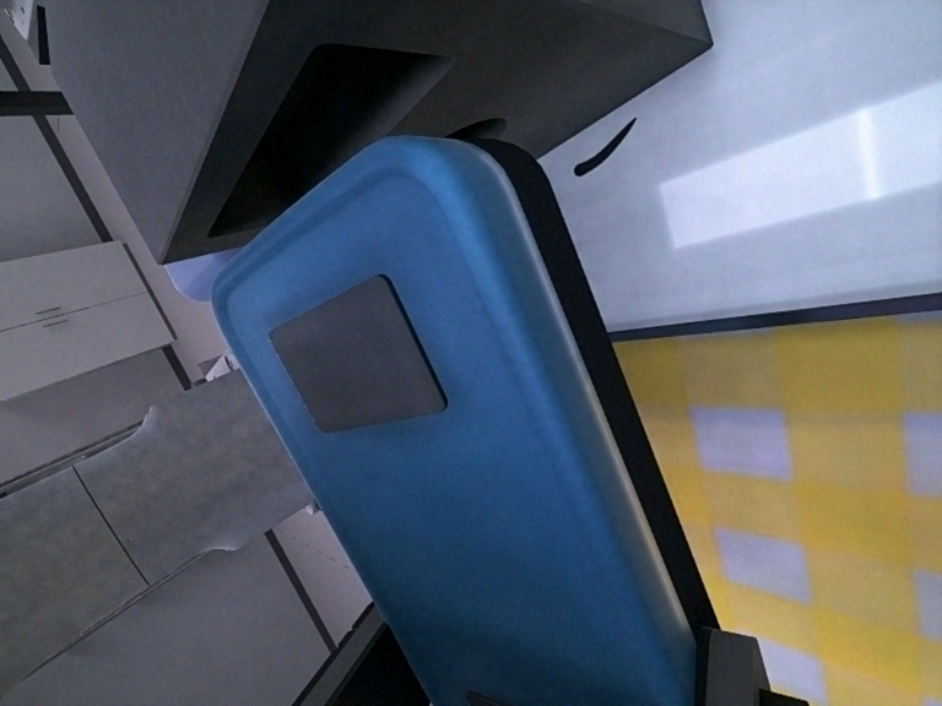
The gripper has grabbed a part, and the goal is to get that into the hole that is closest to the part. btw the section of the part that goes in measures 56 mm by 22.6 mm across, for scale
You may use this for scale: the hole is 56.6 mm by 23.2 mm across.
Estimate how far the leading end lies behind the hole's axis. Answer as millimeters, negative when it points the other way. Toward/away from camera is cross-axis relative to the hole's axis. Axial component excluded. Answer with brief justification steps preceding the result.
Leading end at (336, 207), hole at (310, 164)
Gap along the axis ≈ 11.0 mm
Pushed straight in, it lands at (301, 133)
Its miss has a component of 31.4 px toward the viewer
Scale that way ≈ 2.7 px/mm
Offset = 31.4 / 2.7 = 11.6 mm
So: -11.6

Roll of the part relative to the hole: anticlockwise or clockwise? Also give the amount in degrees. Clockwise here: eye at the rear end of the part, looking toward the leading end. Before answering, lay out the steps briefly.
Across its leading end, its midline runs from (269, 218) to (386, 198)
Matched to the hole, that would run from (264, 223) to (392, 194)
So it's rolled about 9° clockwise
So: 9° clockwise

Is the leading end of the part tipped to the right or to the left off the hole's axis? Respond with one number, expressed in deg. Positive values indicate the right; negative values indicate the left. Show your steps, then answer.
Leading end at (336, 207)
50 mm back along its center line: (473, 491)
If it were straight, that would be at (472, 495)
The difference has a component of 3.0 px to the right
At about 6.04 px/mm, that's 3.0 / 6.04 = 0.5 mm
Its rear end leans asin(0.5 / 50) = 1° that way, so its leading end points to the left
So: -1

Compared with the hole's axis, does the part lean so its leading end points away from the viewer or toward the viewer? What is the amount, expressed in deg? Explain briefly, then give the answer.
If it were straight, the part would be seen about 75° from end-on
It's seen about 77° from end-on
Its rear end leans 77 - 75 = 2° away from the viewer, so its leading end points toward the viewer
So: 2° toward

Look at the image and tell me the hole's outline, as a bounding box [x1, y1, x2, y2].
[204, 41, 462, 239]

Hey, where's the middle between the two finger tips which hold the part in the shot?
(551, 640)

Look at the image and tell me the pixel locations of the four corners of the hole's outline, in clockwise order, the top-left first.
(315, 41), (462, 56), (307, 217), (204, 239)

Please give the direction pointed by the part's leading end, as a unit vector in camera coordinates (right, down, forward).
[-0.40, -0.90, -0.19]

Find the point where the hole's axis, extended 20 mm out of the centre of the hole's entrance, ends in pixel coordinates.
(362, 274)

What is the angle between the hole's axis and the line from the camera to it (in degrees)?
70
